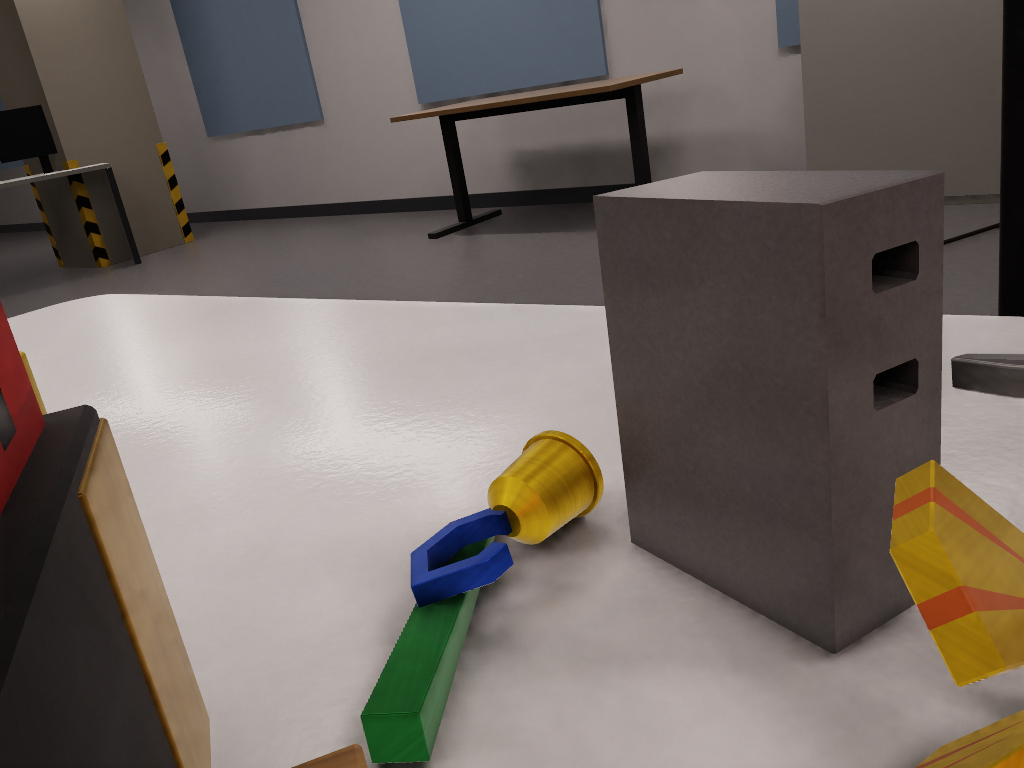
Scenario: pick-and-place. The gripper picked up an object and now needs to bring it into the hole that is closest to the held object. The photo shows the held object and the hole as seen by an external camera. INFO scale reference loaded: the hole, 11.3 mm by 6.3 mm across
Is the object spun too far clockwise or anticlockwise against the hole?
clockwise
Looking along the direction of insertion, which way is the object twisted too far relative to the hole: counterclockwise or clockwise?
clockwise
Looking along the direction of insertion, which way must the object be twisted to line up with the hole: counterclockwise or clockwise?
counterclockwise
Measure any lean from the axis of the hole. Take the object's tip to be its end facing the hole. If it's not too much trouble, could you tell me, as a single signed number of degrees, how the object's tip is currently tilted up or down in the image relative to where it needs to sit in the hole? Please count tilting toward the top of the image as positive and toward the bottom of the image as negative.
-6°
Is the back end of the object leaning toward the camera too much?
Yes
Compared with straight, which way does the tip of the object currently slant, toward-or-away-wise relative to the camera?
Away from the camera
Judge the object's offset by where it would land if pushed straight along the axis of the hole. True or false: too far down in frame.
False
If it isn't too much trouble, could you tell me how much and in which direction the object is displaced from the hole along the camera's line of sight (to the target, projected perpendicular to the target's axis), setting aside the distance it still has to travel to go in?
1.9 mm away from the camera
